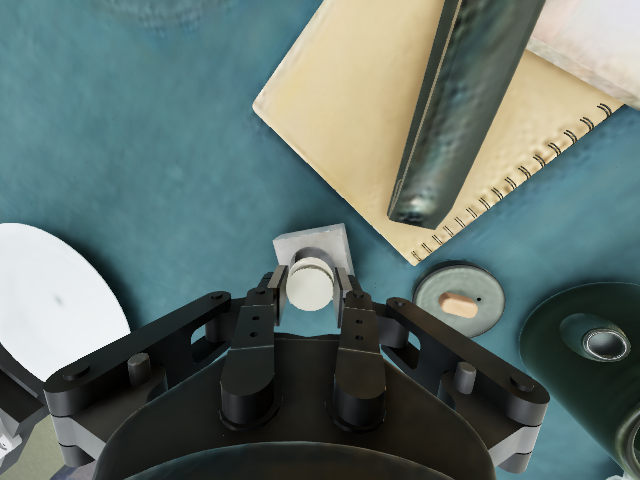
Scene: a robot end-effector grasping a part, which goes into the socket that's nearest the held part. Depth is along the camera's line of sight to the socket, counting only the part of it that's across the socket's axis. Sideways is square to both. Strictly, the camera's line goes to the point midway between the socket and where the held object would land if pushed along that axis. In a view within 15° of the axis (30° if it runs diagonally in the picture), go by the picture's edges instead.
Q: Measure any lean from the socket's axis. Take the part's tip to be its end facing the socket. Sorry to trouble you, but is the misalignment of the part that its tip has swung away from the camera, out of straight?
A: Yes
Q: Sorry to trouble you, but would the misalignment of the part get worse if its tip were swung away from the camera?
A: Yes
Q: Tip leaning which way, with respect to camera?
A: Away from the camera.
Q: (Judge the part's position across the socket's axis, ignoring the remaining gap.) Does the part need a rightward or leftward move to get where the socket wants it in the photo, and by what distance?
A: Leftward, 2.0 mm
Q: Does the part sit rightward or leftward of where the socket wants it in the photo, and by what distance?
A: Rightward, 2.0 mm
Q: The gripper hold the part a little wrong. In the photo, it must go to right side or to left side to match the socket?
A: Left side
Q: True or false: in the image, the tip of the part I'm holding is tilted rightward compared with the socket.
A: False
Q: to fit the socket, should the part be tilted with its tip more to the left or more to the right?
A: right
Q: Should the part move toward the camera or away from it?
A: toward
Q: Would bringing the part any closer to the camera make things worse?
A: No
